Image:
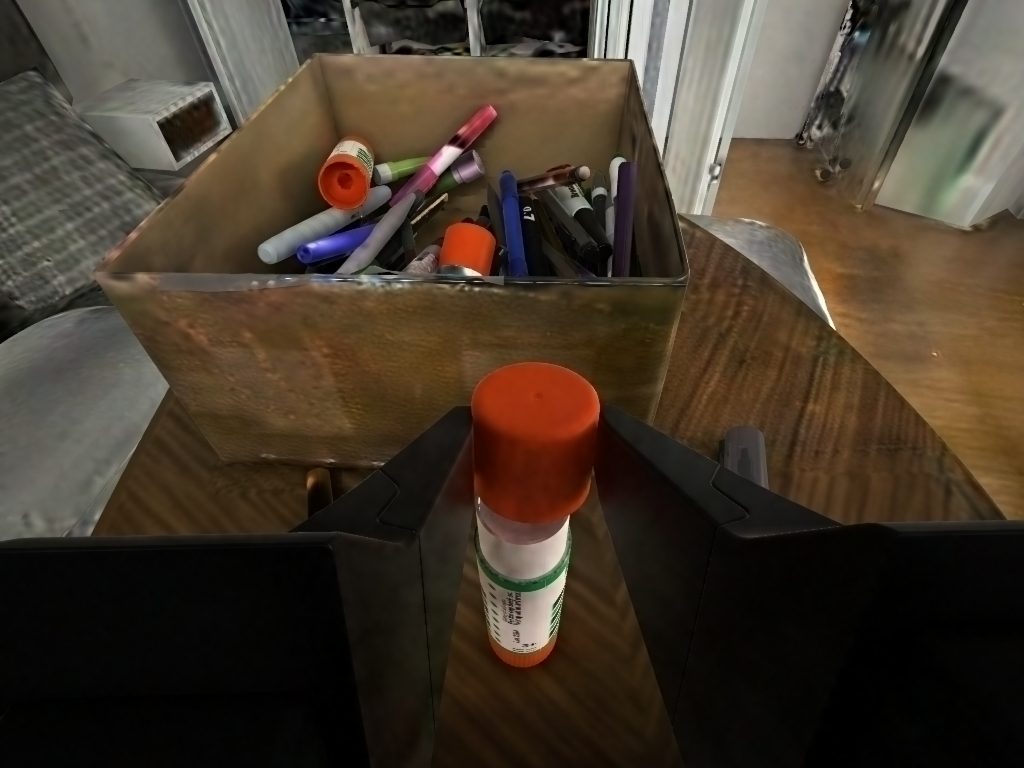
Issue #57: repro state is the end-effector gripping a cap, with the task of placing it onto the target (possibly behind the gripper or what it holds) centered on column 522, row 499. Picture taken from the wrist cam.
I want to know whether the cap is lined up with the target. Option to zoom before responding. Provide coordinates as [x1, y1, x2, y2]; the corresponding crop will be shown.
[360, 310, 630, 580]
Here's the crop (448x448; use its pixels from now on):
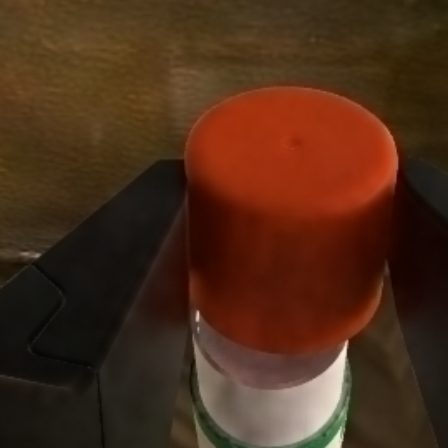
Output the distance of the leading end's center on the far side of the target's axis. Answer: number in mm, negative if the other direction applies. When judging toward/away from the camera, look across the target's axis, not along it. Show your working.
Leading end at [284, 278], target at [270, 314]
Gap along the axis ≈ 10.3 mm
Pushed straight on, it lands at [283, 317]
Its miss has a component of 2.5 px to the near side
Scale that way ≈ 6.21 px/mm
Offset = 2.5 / 6.21 = 0.4 mm
So: -0.4
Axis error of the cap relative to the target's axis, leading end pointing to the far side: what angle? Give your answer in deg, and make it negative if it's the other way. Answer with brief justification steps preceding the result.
Leading end at [284, 278]
20 mm back along its center line: [290, 162]
If it were straight, that would be at [287, 187]
The difference has a component of 27.1 px to the far side
At about 6.56 px/mm, that's 27.1 / 6.56 = 4.1 mm
Its back end leans asin(4.1 / 20) = 12° that way, so its leading end points to the near side
So: -12
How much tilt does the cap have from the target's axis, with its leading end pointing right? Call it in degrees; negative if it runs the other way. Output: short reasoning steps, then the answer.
Leading end at [284, 278]
20 mm back along its center line: [290, 162]
If it were straight, that would be at [287, 187]
The difference has a component of 3.2 px right
At about 8.4 px/mm, that's 3.2 / 8.4 = 0.4 mm
Its back end leans asin(0.4 / 20) = 1° that way, so its leading end points left
So: -1
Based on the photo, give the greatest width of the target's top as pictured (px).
160 px
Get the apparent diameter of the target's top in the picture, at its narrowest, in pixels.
142 px
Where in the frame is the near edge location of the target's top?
[268, 390]
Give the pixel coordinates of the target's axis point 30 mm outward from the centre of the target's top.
[270, 185]
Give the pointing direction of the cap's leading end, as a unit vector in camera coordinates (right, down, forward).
[-0.01, 0.81, 0.59]
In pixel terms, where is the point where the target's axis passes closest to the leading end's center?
[270, 276]
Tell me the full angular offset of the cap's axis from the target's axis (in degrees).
12 degrees
